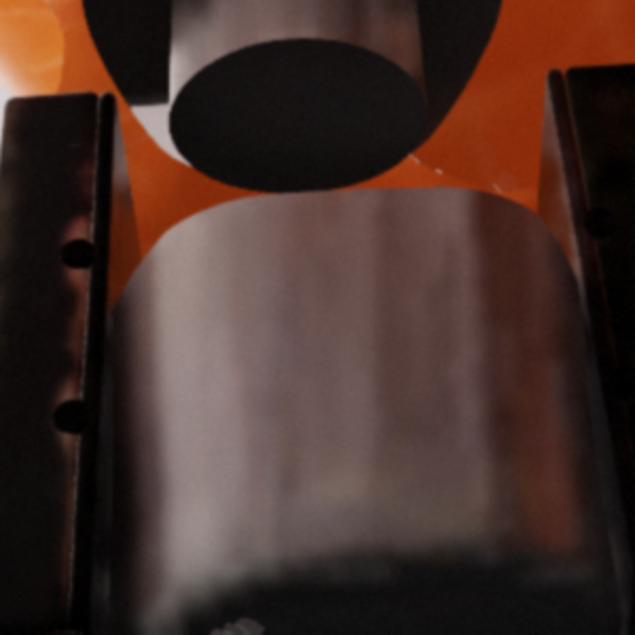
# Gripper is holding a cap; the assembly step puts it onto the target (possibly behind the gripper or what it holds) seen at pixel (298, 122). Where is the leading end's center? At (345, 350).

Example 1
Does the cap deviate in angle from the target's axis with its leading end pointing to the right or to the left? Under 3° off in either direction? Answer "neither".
neither
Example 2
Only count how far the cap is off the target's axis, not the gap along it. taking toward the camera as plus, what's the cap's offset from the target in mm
-3 mm
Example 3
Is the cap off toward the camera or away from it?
away
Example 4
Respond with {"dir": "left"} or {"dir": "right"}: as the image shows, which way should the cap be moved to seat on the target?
{"dir": "left"}
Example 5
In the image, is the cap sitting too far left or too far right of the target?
Right
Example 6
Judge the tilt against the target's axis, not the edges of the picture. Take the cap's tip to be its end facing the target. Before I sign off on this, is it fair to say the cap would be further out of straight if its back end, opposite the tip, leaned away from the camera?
Yes
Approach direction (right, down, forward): [-0.07, -0.69, 0.72]
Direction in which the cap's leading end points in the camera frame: [-0.08, -0.79, 0.61]
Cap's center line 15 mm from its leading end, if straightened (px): (355, 576)
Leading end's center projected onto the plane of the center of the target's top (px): (335, 144)
